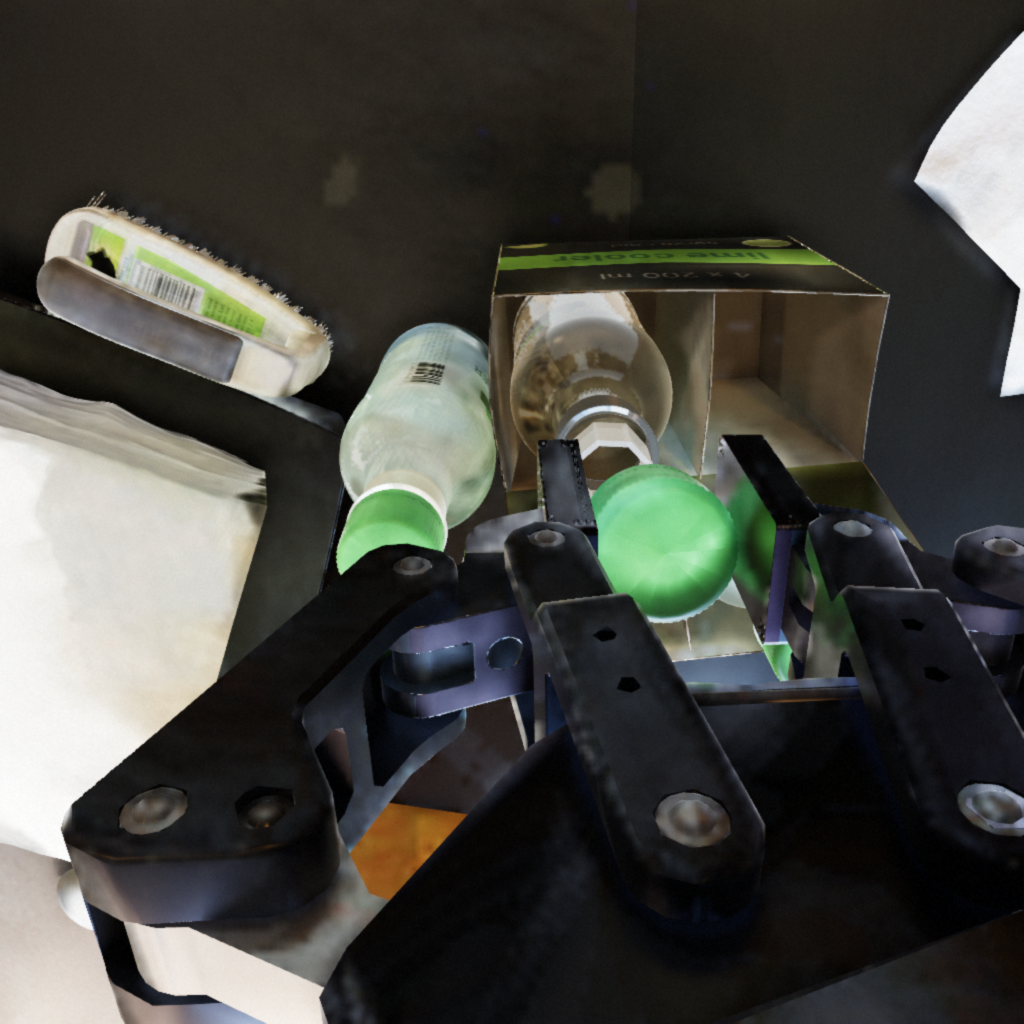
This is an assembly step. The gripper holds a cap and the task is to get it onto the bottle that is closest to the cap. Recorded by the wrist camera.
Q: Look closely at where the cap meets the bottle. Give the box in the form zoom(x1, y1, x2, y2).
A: zoom(490, 350, 800, 660)
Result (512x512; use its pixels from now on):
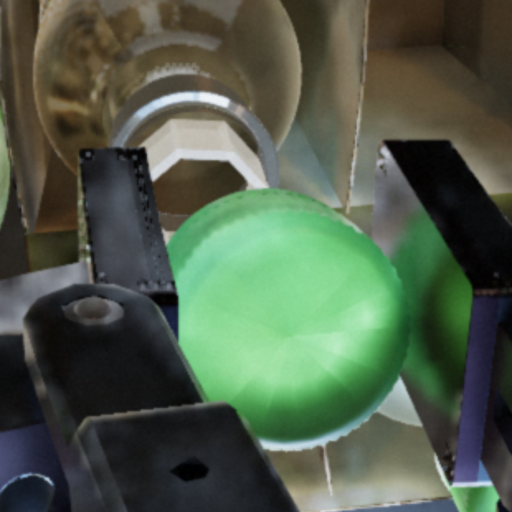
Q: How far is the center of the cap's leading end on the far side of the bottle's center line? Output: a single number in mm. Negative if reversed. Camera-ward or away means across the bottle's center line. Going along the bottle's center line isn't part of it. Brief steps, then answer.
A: Leading end at (263, 301), bottle at (199, 214)
Gap along the axis ≈ 45.2 mm
Pushed straight on, it lands at (221, 164)
Its miss has a component of 42.3 px towards the camera
Scale that way ≈ 6.61 px/mm
Offset = 42.3 / 6.61 = 6.4 mm
Answer: -6.4
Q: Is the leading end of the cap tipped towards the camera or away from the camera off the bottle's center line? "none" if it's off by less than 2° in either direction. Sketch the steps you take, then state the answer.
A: Leading end at (263, 301)
10 mm back along its center line: (278, 321)
If it were straight, that would be at (275, 340)
The difference has a component of 17.2 px towards the camera
At about 8.4 px/mm, that's 17.2 / 8.4 = 2.0 mm
Its back end leans asin(2.0 / 10) = 12° that way, so its leading end points away from the camera
Answer: away
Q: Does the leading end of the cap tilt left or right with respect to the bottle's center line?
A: left
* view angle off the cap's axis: 15°
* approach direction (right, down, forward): [0.01, -0.40, 0.92]
